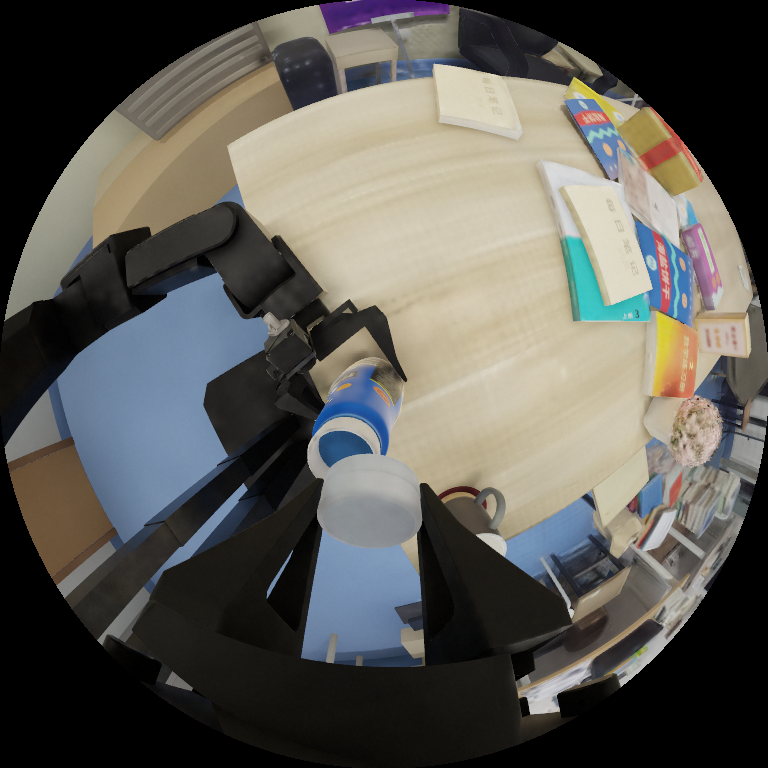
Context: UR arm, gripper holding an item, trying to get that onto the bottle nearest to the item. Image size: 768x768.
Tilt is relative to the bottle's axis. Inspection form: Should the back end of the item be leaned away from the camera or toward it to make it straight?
The back end should be leaned 17° toward the camera.

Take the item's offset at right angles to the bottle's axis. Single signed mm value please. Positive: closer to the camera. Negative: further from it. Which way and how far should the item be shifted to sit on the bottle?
3.9

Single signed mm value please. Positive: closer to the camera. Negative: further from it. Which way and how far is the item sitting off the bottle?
-3.9

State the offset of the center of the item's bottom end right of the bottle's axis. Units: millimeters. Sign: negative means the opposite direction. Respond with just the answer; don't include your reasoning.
15.5
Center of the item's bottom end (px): (371,487)
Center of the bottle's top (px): (342,461)
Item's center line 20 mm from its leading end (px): (368,525)
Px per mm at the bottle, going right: 2.1
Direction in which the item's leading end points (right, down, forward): [0.02, -0.44, 0.90]
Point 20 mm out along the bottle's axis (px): (334,481)
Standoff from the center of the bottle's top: 11.6 mm
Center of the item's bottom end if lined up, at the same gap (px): (338,472)
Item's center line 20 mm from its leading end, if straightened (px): (369,514)
